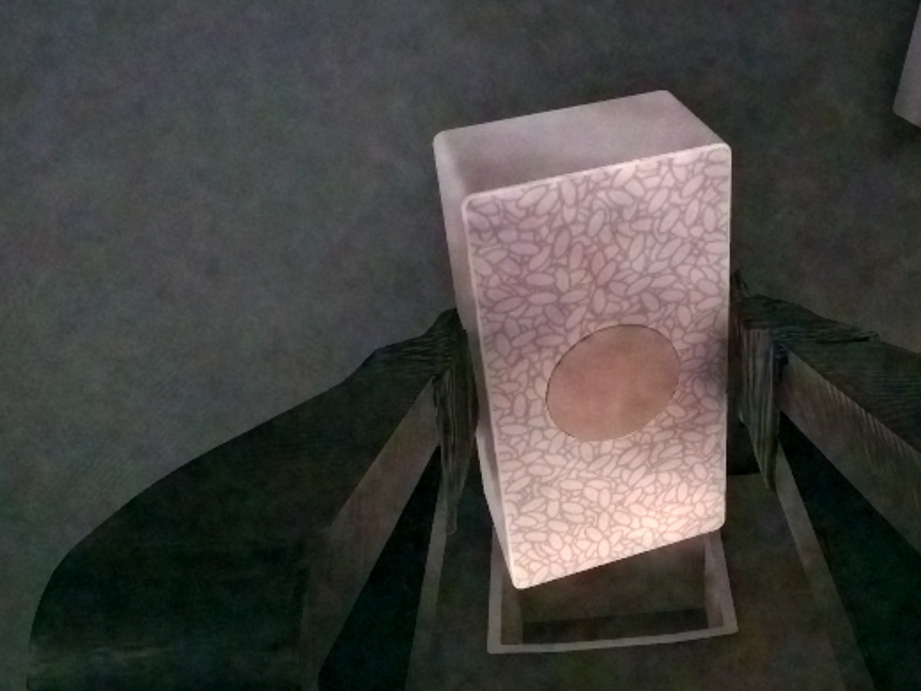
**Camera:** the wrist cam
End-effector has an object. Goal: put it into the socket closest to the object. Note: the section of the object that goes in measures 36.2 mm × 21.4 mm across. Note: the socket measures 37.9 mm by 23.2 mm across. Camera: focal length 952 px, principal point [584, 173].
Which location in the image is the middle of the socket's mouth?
[608, 576]
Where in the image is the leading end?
[602, 513]
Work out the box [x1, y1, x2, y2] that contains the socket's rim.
[499, 512, 725, 648]
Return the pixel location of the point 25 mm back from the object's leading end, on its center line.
[593, 397]
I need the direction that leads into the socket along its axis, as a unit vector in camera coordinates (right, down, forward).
[0.08, 0.82, 0.56]
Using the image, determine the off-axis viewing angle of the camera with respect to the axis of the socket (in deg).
32.9
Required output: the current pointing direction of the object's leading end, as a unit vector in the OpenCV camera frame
[0.06, 0.89, 0.46]
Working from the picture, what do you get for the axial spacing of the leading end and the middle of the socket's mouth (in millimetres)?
16.8
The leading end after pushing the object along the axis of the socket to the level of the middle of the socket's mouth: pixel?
[608, 571]
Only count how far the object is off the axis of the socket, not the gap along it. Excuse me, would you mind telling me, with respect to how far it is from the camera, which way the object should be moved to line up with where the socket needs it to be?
Nearer the camera
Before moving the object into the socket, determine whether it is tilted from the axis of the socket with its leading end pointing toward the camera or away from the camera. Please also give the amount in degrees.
6.9° toward
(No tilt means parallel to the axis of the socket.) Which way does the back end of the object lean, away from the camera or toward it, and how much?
Away from the camera, 6.9 degrees.
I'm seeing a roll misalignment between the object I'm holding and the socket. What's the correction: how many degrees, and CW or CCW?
16.1° CW
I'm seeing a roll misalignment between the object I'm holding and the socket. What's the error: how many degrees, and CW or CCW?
16.1° CCW
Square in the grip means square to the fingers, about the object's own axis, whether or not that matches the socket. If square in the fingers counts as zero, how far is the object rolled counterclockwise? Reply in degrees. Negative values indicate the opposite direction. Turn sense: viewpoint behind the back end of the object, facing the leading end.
15.4
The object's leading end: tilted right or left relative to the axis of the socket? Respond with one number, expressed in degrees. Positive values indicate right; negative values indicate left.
-1.3
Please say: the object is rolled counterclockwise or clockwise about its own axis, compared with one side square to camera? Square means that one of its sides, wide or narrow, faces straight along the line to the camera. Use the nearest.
counterclockwise
